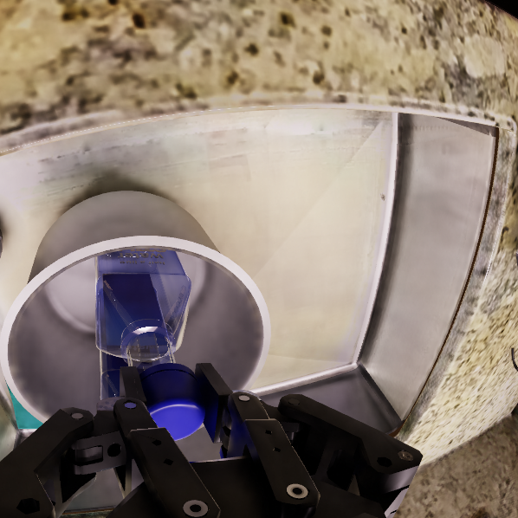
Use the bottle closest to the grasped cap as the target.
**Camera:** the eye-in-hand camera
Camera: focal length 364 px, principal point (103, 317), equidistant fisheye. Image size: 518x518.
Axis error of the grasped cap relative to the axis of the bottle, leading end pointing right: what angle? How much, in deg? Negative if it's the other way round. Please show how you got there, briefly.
Leading end at (164, 387)
20 mm back along its center line: (171, 419)
If it were straight, that would be at (171, 420)
The difference has a component of 0.1 px right
At about 2.27 px/mm, that's 0.1 / 2.27 = 0.0 mm
Its back end leans asin(0.0 / 20) = 0° that way
=> 0
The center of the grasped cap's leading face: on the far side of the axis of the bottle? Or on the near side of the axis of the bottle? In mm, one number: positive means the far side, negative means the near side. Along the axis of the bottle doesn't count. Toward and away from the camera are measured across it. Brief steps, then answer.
Leading end at (164, 387), bottle at (153, 374)
Gap along the axis ≈ 17.1 mm
Pushed straight on, it lands at (159, 363)
Its miss has a component of 9.8 px to the near side
Scale that way ≈ 1.36 px/mm
Offset = 9.8 / 1.36 = 7.2 mm
=> -7.2
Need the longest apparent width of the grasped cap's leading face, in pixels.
66
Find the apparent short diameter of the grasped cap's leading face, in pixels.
45
